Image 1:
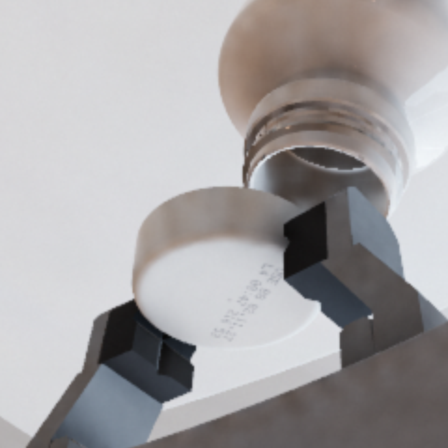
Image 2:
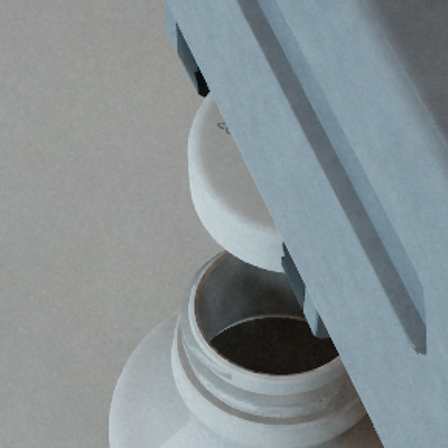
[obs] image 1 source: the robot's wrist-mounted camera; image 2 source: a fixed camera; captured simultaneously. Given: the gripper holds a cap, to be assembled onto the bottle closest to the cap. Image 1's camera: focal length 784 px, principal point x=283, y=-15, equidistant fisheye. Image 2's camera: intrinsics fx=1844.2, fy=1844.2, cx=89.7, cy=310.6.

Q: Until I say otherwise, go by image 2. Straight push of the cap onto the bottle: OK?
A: Not yet. Swing the cap's rear end 13° further from the camera, pivoting on its leading end. Shift the cap 2.3 mm to the left and 15.6 mm nearer to the camera. Then push it straight on.
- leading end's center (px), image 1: x=229, y=251
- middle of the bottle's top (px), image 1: x=319, y=198
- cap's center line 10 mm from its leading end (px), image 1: x=228, y=288
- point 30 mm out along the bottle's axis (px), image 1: x=294, y=306
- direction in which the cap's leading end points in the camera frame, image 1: [-0.03, -0.48, 0.88]
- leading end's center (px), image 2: x=297, y=176
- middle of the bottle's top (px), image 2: x=279, y=305
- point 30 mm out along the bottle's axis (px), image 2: x=283, y=201
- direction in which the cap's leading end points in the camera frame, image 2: [0.10, 0.39, 0.91]
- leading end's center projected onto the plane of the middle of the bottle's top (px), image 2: x=294, y=238
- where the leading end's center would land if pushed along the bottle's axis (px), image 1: x=249, y=191
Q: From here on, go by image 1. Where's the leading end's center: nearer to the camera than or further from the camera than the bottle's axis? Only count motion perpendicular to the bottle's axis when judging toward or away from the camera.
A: further
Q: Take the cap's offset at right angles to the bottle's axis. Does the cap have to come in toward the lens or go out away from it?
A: in
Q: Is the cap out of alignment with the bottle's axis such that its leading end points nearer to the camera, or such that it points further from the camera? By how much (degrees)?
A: further, 4°
